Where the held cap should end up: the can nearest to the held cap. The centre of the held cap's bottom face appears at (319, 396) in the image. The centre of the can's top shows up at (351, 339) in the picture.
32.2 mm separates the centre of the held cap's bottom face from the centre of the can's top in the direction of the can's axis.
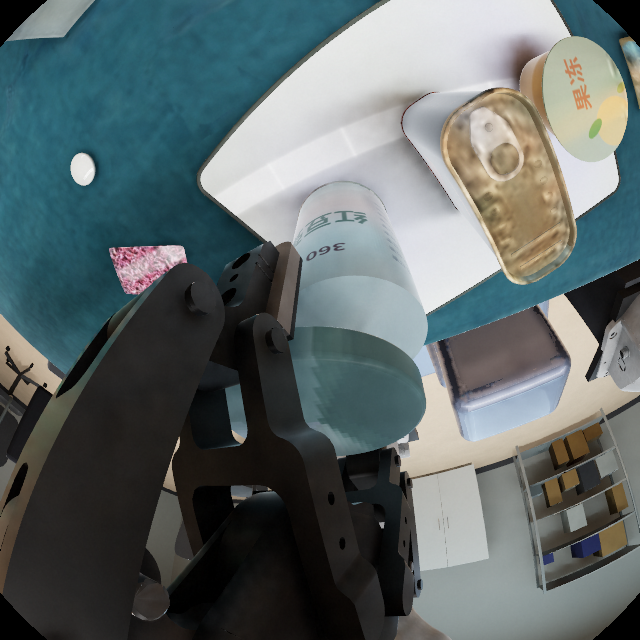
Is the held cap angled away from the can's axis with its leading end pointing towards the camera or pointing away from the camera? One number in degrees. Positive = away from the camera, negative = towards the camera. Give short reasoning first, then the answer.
If it were straight, the held cap would be seen about 58° from end-on
It's seen about 59° from end-on
Its rear end leans 59 - 58 = 1° away from the camera, so its leading end points towards the camera
So: -1
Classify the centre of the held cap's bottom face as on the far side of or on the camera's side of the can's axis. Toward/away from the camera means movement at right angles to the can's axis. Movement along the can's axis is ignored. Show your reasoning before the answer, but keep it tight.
Leading end at (319, 396), can at (351, 339)
Gap along the axis ≈ 32.2 mm
Pushed straight on, it lands at (322, 327)
Its miss has a component of 13.0 px towards the camera
Scale that way ≈ 1.7 px/mm
Offset = 13.0 / 1.7 = 7.6 mm
So: camera's side
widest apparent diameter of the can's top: 153 px
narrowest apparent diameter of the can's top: 107 px
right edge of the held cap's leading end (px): (419, 393)
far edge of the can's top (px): (349, 383)
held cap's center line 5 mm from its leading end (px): (319, 409)
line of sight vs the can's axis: 47°
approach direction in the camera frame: [0.03, -0.68, 0.73]
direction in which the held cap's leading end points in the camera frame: [0.03, -0.69, 0.72]
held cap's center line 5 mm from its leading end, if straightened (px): (319, 409)
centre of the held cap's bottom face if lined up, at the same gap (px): (355, 407)
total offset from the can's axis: 14.2 mm
